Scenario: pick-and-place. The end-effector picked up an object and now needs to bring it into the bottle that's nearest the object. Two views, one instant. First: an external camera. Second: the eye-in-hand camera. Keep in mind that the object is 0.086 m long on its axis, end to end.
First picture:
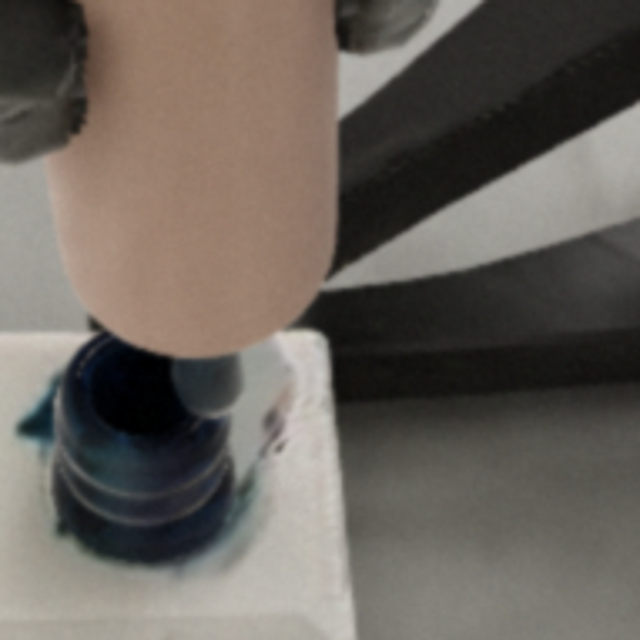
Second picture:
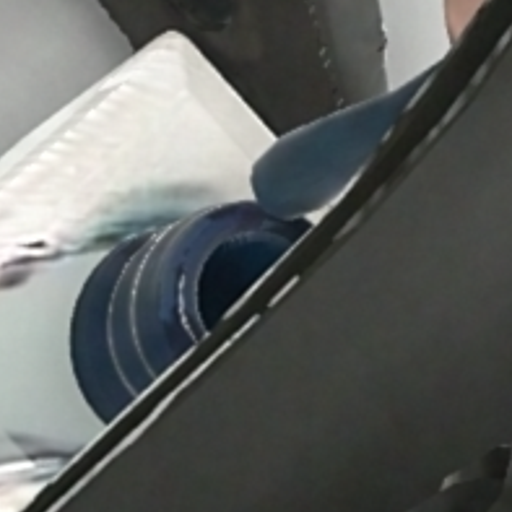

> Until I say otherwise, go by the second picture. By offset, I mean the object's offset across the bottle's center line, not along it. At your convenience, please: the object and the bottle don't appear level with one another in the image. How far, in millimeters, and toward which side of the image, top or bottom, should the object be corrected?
Toward the bottom, 5.1 mm
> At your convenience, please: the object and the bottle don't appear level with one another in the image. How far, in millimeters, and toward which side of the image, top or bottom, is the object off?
Toward the top, 5.1 mm
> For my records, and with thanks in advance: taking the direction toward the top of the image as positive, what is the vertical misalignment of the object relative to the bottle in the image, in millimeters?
+5.1 mm
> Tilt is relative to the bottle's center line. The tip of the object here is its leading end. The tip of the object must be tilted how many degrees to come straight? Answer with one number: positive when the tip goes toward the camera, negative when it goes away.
-13°
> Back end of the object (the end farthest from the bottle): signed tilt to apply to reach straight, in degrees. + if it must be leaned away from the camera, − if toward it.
-13°
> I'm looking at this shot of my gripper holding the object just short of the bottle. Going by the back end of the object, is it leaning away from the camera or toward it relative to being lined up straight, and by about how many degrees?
Away from the camera, 13°
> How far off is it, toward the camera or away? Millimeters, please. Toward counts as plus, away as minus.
-1.6 mm
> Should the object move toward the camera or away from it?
toward
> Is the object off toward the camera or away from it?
away
